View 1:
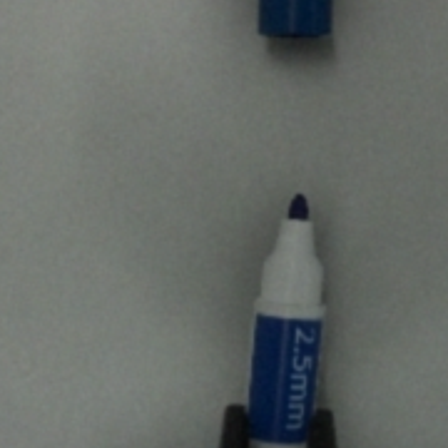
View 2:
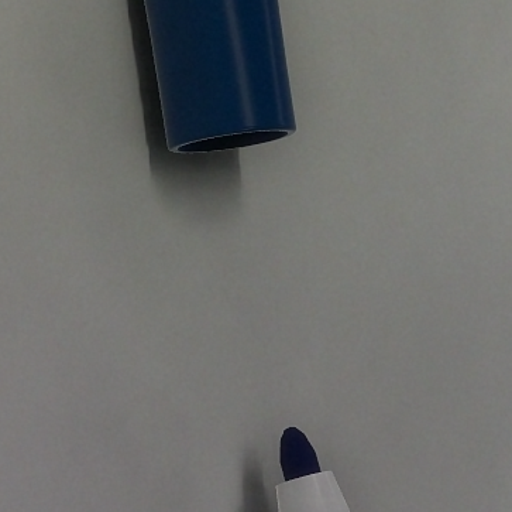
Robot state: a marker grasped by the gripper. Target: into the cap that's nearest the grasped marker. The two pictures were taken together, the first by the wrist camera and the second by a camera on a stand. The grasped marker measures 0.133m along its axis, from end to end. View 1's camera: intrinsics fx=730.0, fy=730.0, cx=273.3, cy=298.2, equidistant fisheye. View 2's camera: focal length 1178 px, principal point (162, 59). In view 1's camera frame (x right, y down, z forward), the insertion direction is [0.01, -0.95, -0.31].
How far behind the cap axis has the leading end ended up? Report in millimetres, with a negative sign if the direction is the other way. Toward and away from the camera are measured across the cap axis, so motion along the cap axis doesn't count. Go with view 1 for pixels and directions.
-0.5
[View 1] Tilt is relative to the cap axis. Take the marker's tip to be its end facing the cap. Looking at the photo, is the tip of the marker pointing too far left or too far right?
It's pointing too far right.
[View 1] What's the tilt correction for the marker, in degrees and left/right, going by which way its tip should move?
4.0° left
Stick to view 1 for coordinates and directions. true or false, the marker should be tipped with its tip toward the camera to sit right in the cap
true
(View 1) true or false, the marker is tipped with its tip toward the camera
false
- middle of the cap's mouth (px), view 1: (295, 36)
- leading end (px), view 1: (300, 193)
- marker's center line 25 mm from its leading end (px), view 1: (289, 306)
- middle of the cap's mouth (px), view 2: (232, 141)
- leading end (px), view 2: (289, 426)
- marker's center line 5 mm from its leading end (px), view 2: (301, 469)
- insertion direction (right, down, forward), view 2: [-0.14, -0.97, 0.20]
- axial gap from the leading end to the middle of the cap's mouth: 34.6 mm
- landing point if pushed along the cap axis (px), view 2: (245, 140)
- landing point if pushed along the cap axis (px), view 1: (303, 36)
